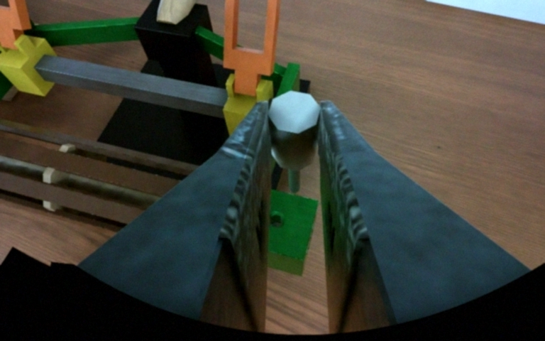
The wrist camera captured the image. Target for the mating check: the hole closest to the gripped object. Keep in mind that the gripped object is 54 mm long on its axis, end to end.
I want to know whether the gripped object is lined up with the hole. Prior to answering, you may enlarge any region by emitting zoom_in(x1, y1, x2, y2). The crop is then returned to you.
zoom_in(260, 140, 360, 240)
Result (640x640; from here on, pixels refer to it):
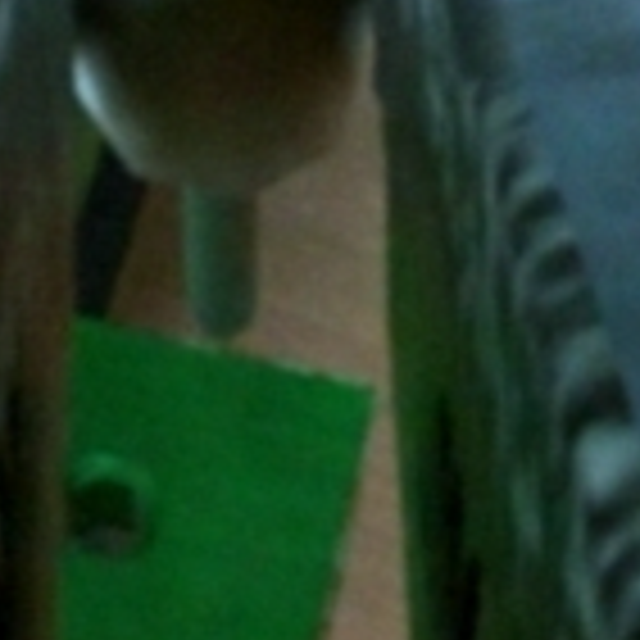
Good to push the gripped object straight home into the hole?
Not yet. Shift the gripped object 8.4 mm left and 6.8 mm towards the camera. Then slide it straight in.
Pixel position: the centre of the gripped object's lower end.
(224, 331)
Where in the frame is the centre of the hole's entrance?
(103, 511)
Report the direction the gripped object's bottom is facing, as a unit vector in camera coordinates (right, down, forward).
[0.06, 0.47, 0.88]
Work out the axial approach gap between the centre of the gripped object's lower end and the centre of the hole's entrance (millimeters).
13.3 mm
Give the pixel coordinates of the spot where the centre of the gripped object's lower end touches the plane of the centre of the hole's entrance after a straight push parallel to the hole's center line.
(222, 416)
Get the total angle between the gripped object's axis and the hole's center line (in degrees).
2 deg
